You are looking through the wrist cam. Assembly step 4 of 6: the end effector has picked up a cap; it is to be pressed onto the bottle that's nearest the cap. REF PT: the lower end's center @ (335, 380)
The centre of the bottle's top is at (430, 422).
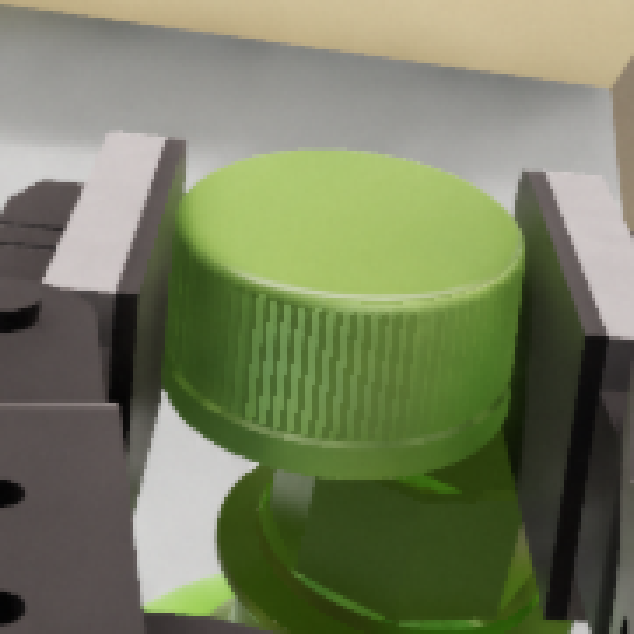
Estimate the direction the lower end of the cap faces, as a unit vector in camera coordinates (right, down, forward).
[-0.08, 0.93, 0.35]
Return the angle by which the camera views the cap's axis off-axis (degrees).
59.1 deg
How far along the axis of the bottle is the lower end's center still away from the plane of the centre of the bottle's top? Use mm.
3.4 mm
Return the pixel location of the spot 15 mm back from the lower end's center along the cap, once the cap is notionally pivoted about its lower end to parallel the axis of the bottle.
(368, 226)
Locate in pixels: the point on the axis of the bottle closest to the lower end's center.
(438, 389)
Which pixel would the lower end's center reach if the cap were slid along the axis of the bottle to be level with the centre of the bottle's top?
(328, 413)
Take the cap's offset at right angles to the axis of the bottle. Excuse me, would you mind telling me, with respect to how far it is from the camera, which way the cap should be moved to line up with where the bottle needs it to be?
Farther from the camera
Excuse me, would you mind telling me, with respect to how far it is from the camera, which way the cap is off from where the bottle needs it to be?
Too near the camera
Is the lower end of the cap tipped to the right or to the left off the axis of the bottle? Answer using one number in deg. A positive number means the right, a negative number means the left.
+5.7
